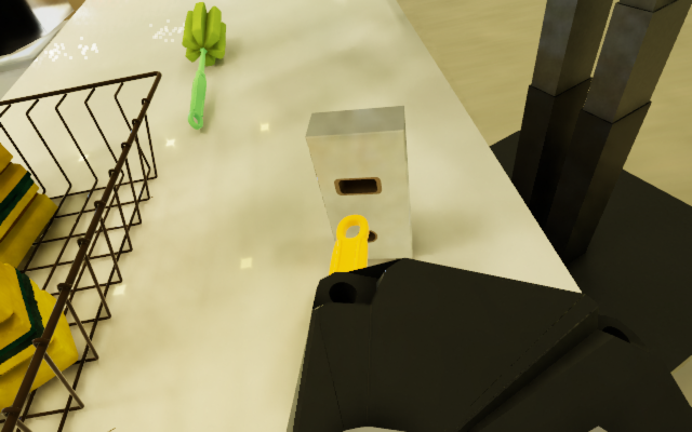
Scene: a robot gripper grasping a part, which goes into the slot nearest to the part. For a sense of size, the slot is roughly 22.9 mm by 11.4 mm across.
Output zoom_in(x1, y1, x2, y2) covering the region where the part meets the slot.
zoom_in(300, 150, 440, 290)
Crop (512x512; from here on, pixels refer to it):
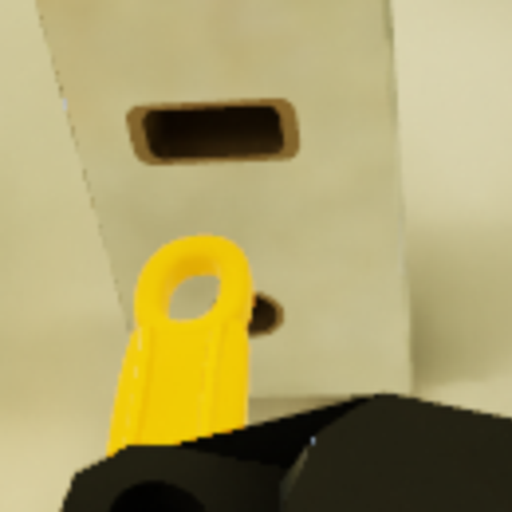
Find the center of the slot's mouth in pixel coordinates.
[213, 132]
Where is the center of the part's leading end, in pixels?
[200, 245]
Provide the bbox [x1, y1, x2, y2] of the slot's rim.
[143, 105, 284, 159]
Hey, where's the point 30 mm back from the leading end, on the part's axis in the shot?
[182, 384]
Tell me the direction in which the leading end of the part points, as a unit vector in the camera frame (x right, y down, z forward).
[0.10, -0.66, 0.75]
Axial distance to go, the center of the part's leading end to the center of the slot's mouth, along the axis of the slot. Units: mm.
21.1 mm
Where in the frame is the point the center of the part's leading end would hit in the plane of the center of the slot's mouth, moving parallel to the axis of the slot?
[211, 152]
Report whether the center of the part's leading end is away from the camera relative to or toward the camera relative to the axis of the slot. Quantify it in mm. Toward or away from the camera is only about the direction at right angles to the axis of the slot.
away, 4.5 mm
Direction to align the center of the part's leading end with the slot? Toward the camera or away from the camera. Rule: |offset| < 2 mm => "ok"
toward
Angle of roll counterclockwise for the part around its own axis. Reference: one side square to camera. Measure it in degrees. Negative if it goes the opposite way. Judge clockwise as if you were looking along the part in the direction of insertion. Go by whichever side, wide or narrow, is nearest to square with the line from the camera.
17
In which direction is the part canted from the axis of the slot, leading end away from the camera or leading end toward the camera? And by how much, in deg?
away, 7°
